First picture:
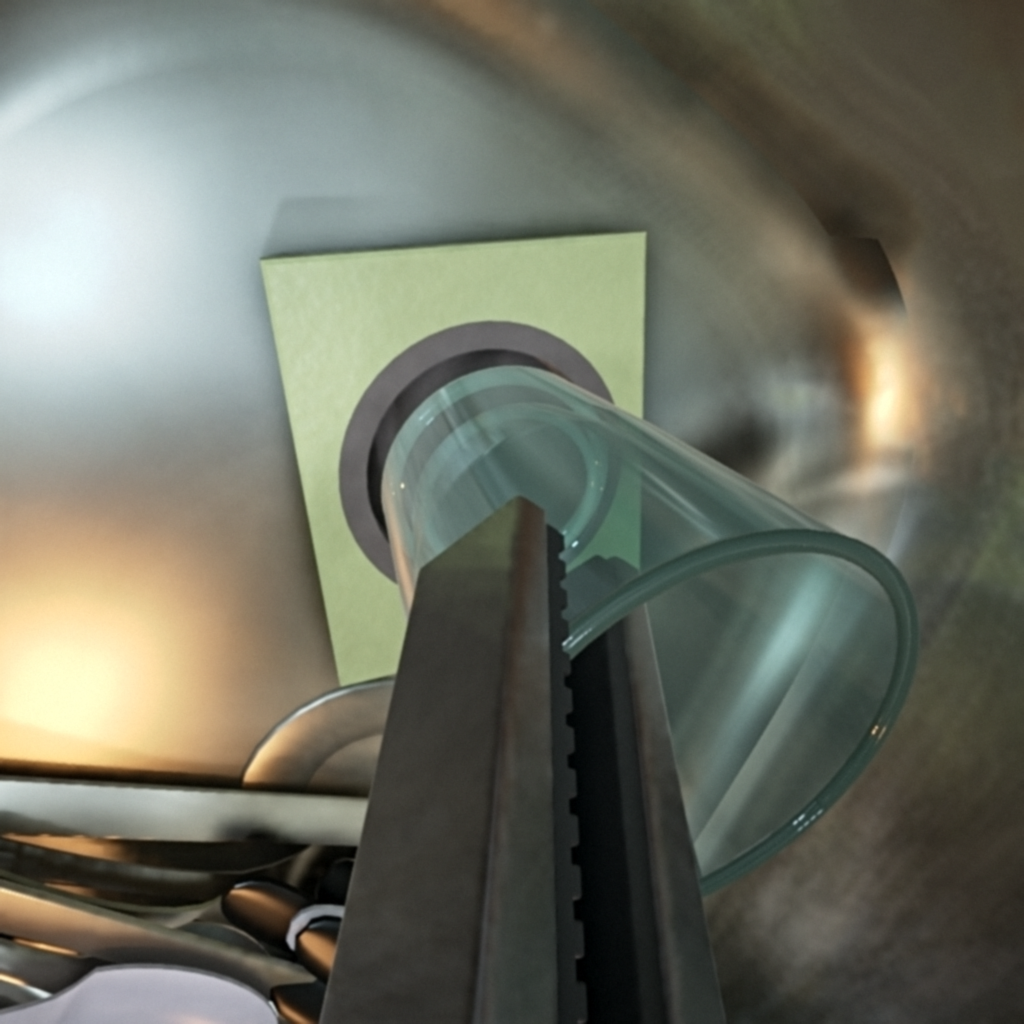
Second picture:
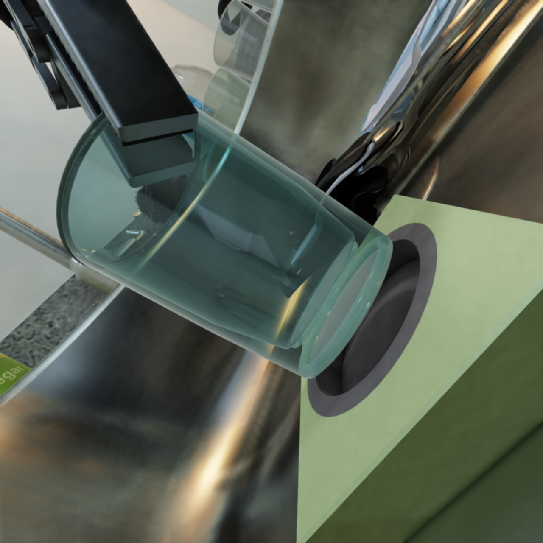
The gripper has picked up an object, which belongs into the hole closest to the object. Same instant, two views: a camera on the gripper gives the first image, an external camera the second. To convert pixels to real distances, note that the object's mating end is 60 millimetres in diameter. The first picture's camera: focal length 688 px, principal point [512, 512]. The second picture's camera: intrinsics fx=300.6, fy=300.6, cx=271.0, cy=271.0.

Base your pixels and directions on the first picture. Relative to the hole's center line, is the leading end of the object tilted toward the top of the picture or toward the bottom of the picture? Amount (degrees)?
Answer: up, 8°
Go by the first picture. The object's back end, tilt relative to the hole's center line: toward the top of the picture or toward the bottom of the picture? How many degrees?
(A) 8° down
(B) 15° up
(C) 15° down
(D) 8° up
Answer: A
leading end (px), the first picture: [497, 477]
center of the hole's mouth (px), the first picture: [489, 472]
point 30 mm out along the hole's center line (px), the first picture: [531, 515]
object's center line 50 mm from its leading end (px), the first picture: [582, 591]
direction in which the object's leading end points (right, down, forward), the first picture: [-0.34, -0.47, 0.81]
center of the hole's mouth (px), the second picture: [359, 313]
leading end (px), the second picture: [347, 308]
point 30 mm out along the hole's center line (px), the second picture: [287, 274]
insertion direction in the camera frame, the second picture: [0.88, 0.48, 0.05]
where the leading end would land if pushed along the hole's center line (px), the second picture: [358, 314]
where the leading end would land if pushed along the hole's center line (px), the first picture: [491, 472]
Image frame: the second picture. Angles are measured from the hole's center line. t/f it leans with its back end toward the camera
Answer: false
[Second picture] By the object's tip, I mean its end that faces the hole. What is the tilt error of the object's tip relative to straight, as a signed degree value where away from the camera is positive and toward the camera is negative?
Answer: -7°
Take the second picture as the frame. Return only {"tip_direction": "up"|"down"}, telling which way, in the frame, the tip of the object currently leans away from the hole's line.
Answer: {"tip_direction": "down"}
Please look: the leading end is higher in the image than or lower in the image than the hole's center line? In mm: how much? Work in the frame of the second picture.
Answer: lower, 0.5 mm
